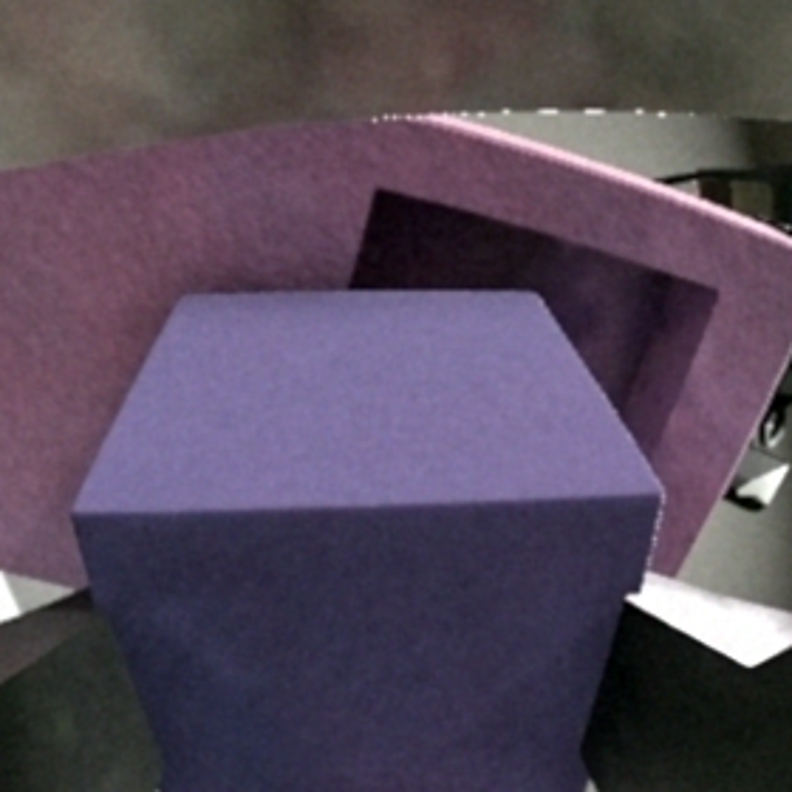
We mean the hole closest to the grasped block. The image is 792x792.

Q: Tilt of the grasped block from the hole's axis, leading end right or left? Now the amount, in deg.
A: 0°
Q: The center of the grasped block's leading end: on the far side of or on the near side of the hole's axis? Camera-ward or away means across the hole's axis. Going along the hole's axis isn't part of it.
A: Far side
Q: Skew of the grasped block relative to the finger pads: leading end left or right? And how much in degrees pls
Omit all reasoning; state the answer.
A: 0°
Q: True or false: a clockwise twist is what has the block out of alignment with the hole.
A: False
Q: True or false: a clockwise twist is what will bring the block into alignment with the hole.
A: True
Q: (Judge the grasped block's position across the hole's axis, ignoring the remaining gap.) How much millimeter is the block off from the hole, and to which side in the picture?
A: 26.3 mm to the left
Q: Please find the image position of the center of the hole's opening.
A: [506, 408]
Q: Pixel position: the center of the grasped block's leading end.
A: [364, 450]
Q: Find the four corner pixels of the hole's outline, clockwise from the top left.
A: [375, 186], [727, 292], [598, 575], [291, 520]
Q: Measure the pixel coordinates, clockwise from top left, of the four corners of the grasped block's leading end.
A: [180, 294], [544, 290], [513, 574], [217, 581]
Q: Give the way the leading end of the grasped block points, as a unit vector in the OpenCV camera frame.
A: [-0.07, -0.50, 0.86]
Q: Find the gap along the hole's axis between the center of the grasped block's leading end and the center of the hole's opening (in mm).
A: 1.1 mm
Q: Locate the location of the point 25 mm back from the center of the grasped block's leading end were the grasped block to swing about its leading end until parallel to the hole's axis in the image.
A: [366, 531]
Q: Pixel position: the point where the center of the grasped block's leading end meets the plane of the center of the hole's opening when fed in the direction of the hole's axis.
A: [364, 447]
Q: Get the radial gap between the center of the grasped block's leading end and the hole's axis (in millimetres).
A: 26.3 mm
